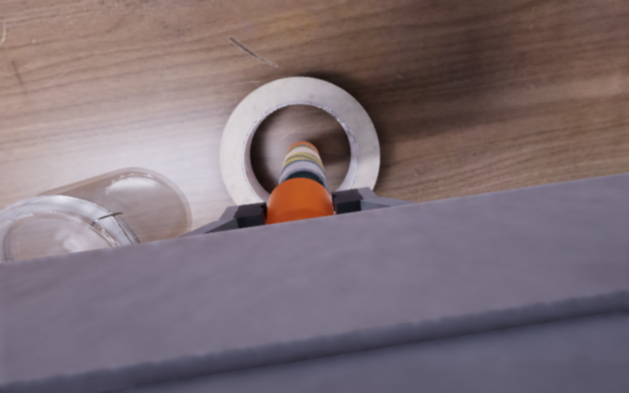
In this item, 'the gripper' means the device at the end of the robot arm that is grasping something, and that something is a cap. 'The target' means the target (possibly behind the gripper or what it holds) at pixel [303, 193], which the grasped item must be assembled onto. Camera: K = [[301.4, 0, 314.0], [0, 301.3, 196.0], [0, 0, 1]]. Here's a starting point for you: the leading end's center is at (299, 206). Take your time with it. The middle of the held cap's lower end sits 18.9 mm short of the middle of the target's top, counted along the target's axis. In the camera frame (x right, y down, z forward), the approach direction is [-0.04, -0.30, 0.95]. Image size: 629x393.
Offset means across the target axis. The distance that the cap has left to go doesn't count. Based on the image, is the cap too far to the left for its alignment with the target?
Yes

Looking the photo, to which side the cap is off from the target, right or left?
Left

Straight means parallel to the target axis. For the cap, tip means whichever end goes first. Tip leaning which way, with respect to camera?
Toward the camera.

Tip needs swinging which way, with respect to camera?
Away from the camera.
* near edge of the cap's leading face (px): (300, 177)
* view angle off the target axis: 17°
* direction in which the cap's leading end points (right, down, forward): [-0.08, -0.49, 0.87]
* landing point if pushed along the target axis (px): (300, 193)
